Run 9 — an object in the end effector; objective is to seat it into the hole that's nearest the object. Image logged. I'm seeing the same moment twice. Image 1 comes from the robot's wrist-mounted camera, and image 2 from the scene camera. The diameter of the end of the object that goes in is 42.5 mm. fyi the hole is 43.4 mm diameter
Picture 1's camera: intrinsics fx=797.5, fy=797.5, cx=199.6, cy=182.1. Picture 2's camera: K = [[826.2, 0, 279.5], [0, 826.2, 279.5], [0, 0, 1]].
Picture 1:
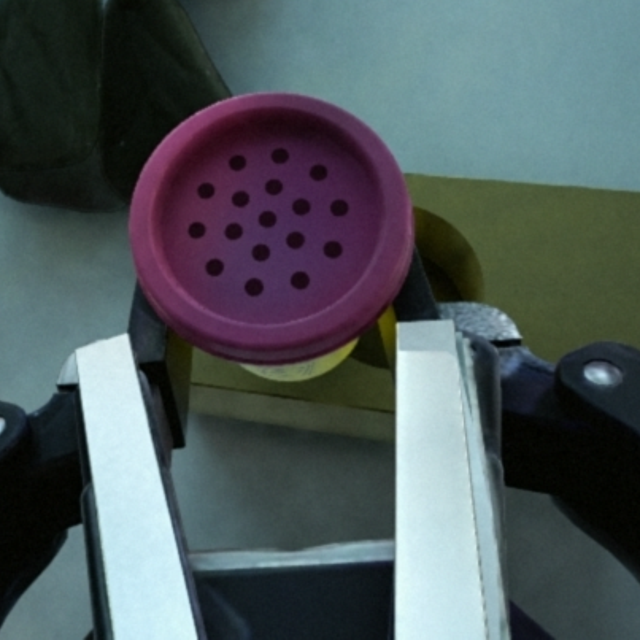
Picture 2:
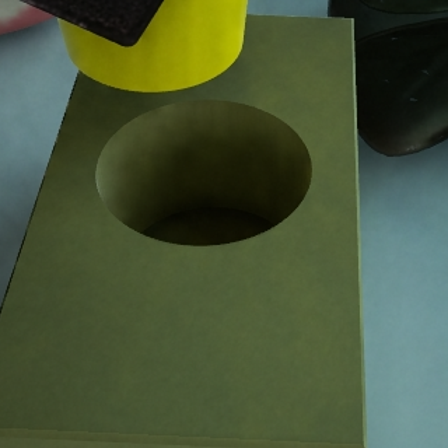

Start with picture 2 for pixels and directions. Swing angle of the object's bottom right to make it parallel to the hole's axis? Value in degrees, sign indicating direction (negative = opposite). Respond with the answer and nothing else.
1
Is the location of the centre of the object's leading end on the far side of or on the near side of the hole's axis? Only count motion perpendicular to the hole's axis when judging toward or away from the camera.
far side
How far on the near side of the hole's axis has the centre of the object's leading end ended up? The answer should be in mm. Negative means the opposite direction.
-25.9
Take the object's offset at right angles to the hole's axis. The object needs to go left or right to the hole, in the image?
Right
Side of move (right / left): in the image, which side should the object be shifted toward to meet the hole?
Right
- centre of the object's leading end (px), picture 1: [287, 303]
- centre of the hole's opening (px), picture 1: [393, 283]
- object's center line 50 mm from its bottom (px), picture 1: [267, 221]
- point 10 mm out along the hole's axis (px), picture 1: [395, 270]
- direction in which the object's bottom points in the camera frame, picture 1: [0.17, 0.43, 0.89]
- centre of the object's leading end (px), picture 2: [155, 38]
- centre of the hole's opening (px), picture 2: [204, 166]
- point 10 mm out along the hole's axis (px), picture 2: [202, 127]
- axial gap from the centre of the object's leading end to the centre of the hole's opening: 13.2 mm
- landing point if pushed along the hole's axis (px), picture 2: [160, 90]
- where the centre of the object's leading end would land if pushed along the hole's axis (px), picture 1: [291, 318]
